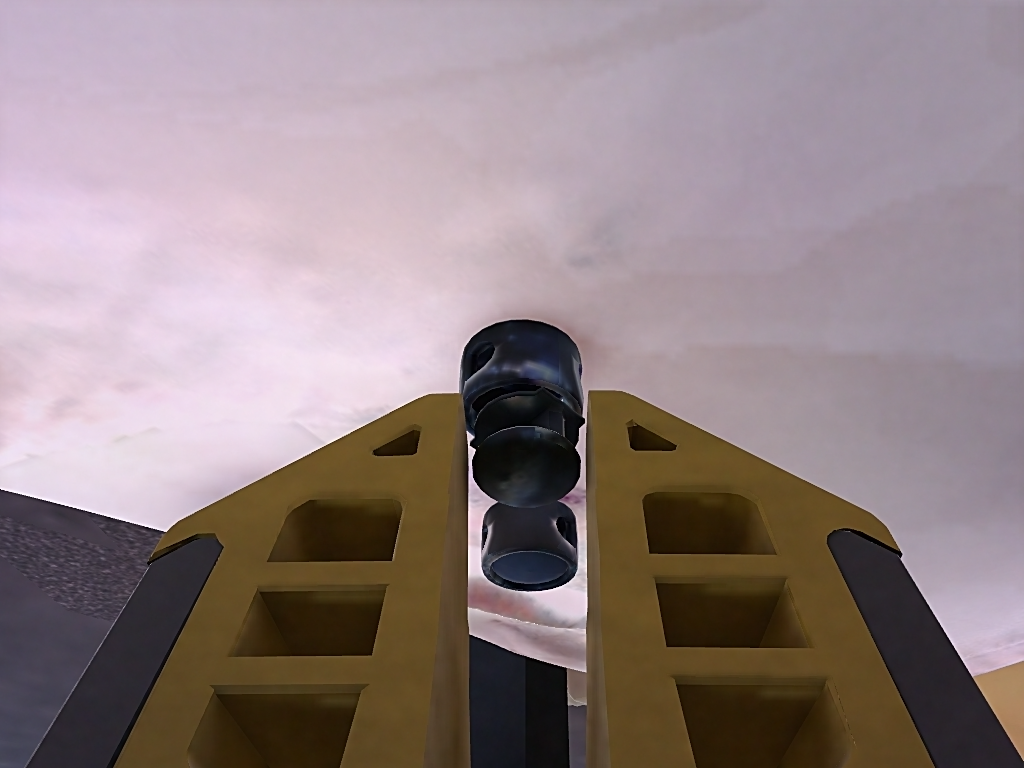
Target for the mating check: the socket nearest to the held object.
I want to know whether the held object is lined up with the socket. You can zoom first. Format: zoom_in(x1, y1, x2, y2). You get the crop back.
zoom_in(400, 320, 630, 550)
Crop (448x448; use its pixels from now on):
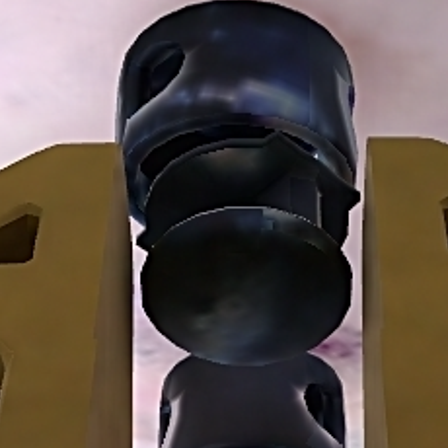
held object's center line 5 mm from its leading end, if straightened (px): (246, 276)
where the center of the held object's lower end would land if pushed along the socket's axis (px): (246, 169)
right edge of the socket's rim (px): (335, 189)
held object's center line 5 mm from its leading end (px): (246, 268)
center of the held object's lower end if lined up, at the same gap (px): (235, 232)
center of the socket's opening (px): (235, 189)

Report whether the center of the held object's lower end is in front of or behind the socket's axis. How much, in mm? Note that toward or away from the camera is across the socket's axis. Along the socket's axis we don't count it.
2.3 mm in front

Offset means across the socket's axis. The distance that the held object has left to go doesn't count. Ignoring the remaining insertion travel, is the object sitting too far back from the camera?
No.
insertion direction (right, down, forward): [0.01, -0.78, 0.63]

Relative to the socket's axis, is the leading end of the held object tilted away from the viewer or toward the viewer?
away
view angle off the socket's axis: 53°
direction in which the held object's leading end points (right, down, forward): [0.02, -0.66, 0.75]
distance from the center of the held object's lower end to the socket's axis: 2.4 mm
